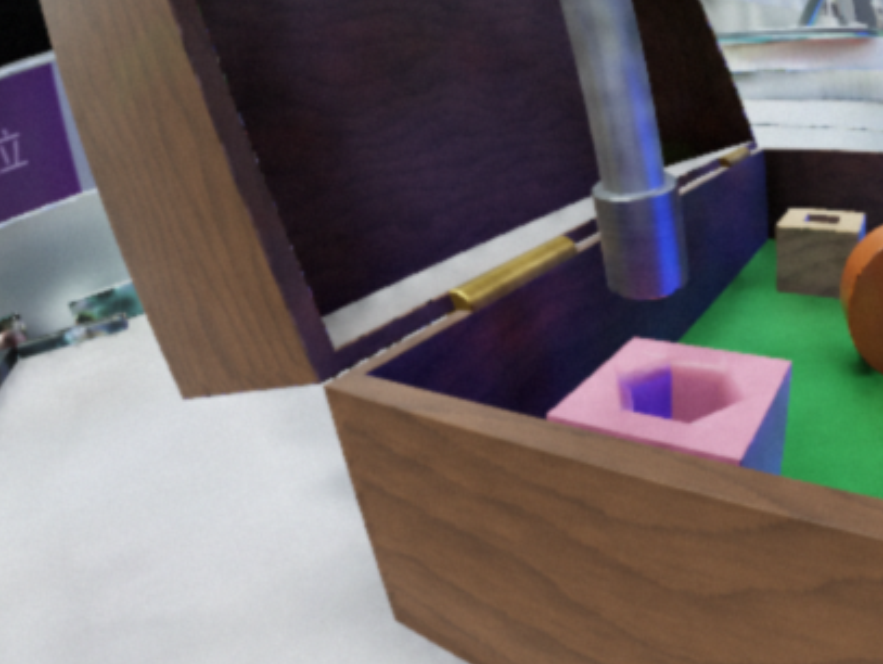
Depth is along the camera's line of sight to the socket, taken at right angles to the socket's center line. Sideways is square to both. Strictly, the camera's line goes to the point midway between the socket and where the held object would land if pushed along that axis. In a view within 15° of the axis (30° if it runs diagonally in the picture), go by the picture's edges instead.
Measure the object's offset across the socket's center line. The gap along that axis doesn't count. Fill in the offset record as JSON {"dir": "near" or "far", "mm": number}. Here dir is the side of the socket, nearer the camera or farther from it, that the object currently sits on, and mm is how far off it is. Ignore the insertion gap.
{"dir": "far", "mm": 7.9}
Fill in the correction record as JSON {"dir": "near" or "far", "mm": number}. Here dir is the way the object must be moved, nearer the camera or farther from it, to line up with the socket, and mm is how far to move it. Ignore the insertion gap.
{"dir": "near", "mm": 7.9}
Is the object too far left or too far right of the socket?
left
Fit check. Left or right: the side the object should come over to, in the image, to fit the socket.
Right
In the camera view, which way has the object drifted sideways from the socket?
To the left
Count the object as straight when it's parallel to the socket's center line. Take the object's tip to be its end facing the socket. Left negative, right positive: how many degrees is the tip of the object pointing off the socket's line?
3°
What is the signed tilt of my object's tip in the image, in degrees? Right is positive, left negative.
3°
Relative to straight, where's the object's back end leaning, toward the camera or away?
It's leaning toward the camera.
